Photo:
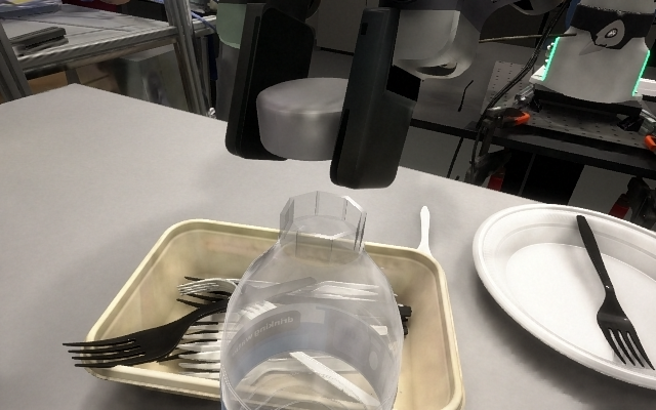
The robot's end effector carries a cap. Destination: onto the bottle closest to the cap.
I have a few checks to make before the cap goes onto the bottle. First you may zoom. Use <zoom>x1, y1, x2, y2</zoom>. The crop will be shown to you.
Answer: <zoom>180, 80, 400, 300</zoom>
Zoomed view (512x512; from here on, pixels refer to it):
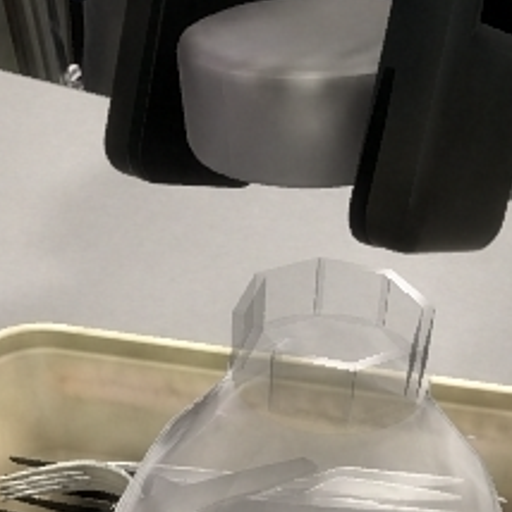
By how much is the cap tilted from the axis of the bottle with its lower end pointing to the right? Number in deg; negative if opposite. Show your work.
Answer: Lower end at (322, 135)
10 mm back along its center line: (318, 47)
If it were straight, that would be at (328, 48)
The difference has a component of 10.7 px to the left
At about 9.47 px/mm, that's 10.7 / 9.47 = 1.1 mm
Its tail end leans asin(1.1 / 10) = 6° that way, so its lower end points to the right
=> 6
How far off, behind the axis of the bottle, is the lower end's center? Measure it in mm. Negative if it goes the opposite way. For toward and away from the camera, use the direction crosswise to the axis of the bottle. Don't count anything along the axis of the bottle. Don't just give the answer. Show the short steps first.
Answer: Lower end at (322, 135), bottle at (335, 309)
Gap along the axis ≈ 20.4 mm
Pushed straight on, it lands at (310, 290)
Its miss has a component of 17.0 px away from the viewer
Scale that way ≈ 4.49 px/mm
Offset = 17.0 / 4.49 = 3.8 mm
=> 3.8
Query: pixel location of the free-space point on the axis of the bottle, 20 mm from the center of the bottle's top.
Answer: (350, 155)
